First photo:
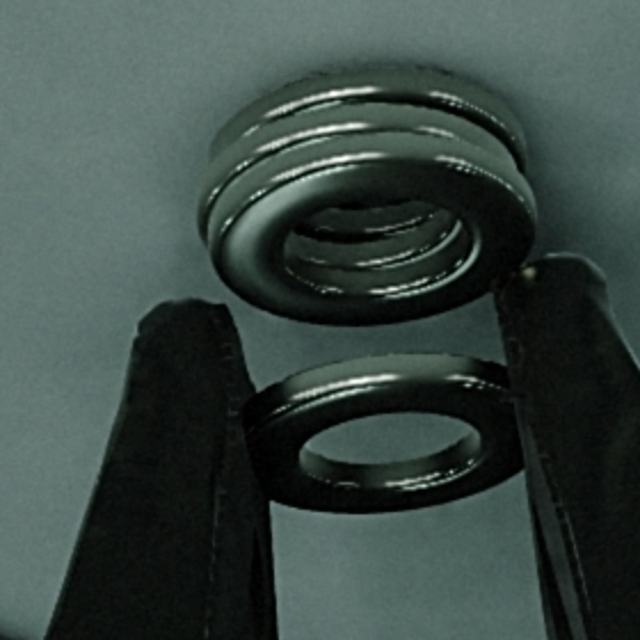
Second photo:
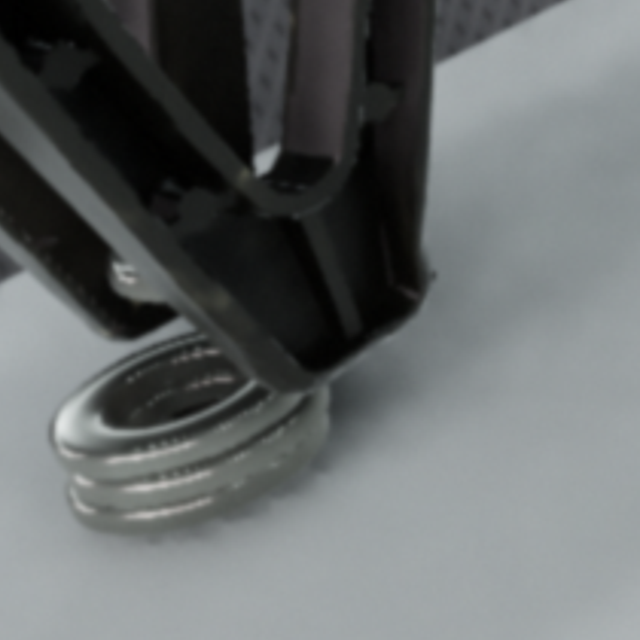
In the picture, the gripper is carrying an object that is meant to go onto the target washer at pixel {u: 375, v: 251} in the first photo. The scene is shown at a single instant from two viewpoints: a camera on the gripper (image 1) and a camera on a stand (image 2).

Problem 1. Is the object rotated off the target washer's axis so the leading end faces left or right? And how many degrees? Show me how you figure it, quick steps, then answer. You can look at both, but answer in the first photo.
Leading end at (387, 424)
10 mm back along its center line: (402, 582)
If it were straight, that would be at (402, 580)
The difference has a component of 0.3 px right
At about 17.26 px/mm, that's 0.3 / 17.26 = 0.0 mm
Its rear end leans asin(0.0 / 10) = 0° that way
Final answer: 0°
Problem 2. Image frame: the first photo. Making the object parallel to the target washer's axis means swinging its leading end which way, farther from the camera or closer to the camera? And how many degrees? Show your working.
If it were straight, the object would be seen about 64° from end-on
It's seen about 66° from end-on
Its rear end leans 66 - 64 = 2° farther from the camera, so its leading end points closer to the camera
Final answer: 2° farther
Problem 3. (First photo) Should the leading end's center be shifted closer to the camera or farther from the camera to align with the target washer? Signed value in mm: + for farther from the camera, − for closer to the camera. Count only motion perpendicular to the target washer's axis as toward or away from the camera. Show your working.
The first photo: leading end at (387, 424), target washer at (375, 251)
The second photo: leading end at (240, 243), target washer at (177, 383)
Let g be the gap along the axis, d the offset away from the first photo's camera, and s the offset to the right in the first photo
s ≈ -0.2 mm
In the first photo it looks 10.6 mm out along the axis: 0.86 g + 0.51 d = 10.6
In the second photo it looks 7.5 mm across the axis (right is positive): 0.92 d - 0.4 s = 7.5
Solving: g = 7.5 mm, d = 8.1 mm
Final answer: -8.1
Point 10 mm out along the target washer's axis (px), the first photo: (389, 402)
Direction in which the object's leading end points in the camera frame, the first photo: [-0.11, -0.84, 0.53]
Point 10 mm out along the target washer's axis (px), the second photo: (136, 259)
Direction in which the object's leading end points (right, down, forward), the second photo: [0.24, 0.94, 0.24]
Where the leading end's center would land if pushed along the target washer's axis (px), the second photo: (269, 334)
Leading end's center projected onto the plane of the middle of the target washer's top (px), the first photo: (377, 317)
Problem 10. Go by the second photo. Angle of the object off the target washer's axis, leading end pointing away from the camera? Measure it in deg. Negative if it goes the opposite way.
-1
